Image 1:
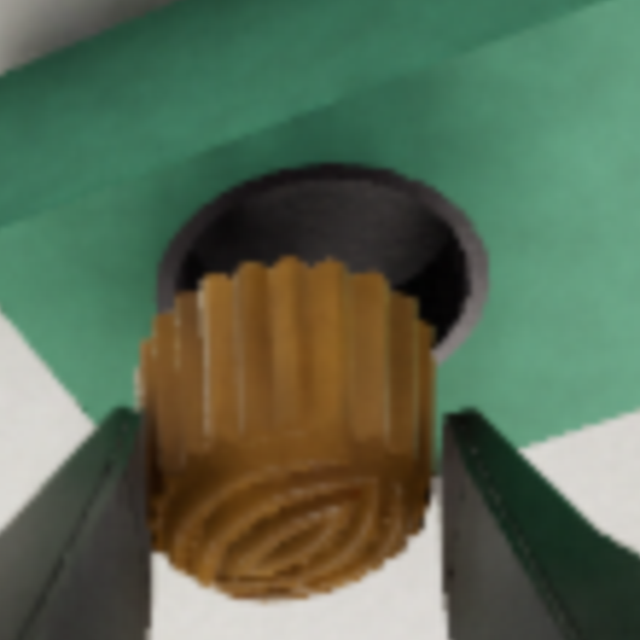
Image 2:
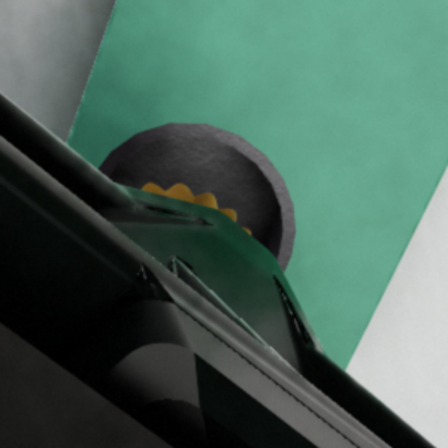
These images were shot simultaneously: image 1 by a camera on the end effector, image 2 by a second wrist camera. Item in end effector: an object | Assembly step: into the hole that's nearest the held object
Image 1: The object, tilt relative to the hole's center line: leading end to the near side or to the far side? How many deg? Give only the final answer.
0°

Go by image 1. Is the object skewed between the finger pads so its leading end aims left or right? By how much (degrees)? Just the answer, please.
0°

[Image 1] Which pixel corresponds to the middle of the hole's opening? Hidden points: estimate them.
x=321, y=293

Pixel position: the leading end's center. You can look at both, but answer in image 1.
x=285, y=363

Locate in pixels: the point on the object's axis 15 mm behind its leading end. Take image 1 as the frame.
x=287, y=482

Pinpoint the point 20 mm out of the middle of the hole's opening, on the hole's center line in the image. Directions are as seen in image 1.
x=323, y=441

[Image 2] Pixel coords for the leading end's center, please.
x=166, y=273

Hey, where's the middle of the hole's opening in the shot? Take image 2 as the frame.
x=187, y=228

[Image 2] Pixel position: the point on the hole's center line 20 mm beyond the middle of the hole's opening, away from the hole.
x=180, y=292

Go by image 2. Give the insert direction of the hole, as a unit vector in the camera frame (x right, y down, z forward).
[0.10, -0.42, 0.90]

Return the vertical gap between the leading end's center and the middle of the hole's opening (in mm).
10.1

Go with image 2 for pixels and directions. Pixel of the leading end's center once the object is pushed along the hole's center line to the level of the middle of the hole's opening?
x=170, y=241

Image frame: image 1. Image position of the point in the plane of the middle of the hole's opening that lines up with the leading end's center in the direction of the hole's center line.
x=286, y=292

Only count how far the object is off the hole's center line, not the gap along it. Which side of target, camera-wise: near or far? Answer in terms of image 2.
Far.

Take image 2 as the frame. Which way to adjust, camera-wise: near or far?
Near.
